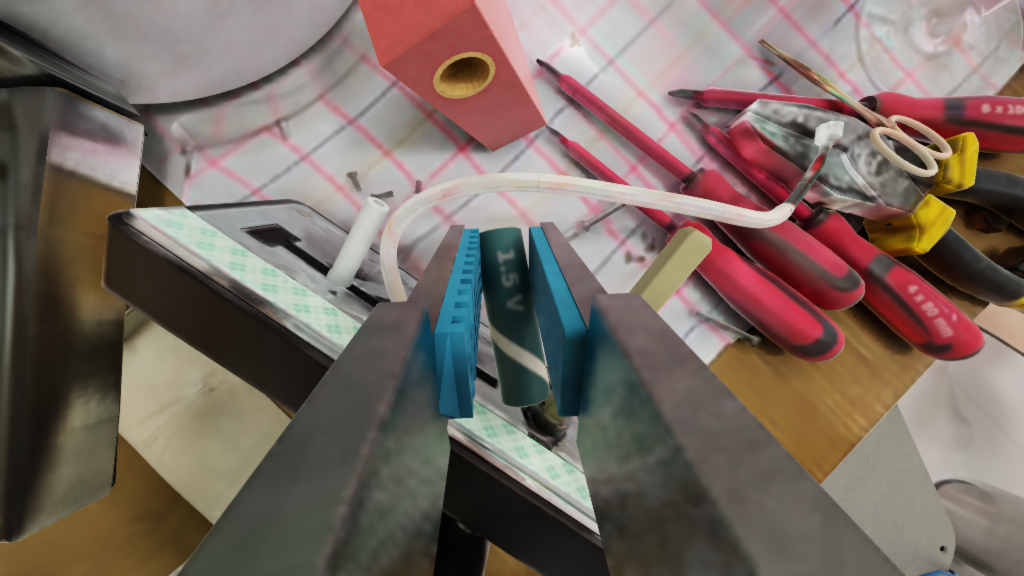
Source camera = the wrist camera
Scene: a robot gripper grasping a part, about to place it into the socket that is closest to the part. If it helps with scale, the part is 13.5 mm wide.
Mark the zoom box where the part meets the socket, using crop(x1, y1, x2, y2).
crop(270, 0, 780, 510)
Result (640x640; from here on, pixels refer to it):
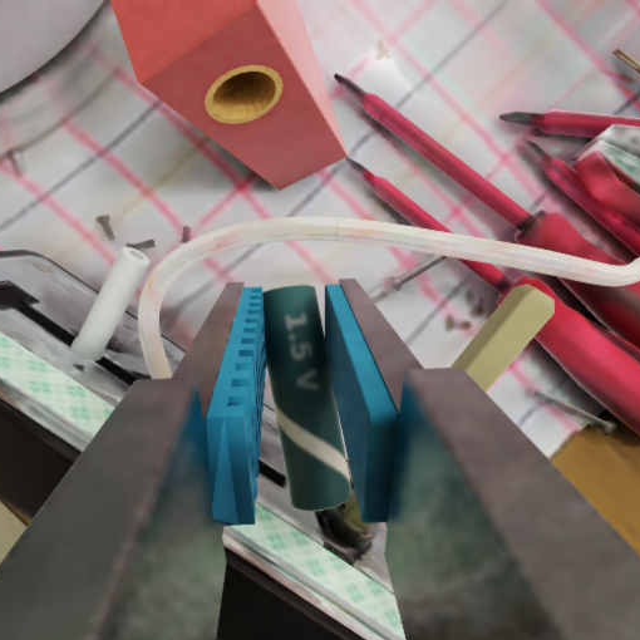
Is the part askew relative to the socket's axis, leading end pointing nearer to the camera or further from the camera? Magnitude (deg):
further, 1°
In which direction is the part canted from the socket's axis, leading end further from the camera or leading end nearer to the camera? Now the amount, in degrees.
further, 1°
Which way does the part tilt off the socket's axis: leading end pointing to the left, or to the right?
right
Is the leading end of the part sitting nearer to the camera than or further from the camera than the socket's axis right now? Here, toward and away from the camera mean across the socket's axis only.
nearer
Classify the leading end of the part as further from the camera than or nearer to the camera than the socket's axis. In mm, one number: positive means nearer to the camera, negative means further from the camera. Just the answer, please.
2
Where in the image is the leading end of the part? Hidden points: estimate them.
(284, 291)
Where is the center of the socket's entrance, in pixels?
(244, 97)
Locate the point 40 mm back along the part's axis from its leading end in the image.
(316, 471)
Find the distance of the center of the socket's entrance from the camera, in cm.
10.9 cm
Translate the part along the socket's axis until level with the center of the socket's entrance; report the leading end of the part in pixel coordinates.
(221, 98)
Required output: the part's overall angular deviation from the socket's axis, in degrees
8°
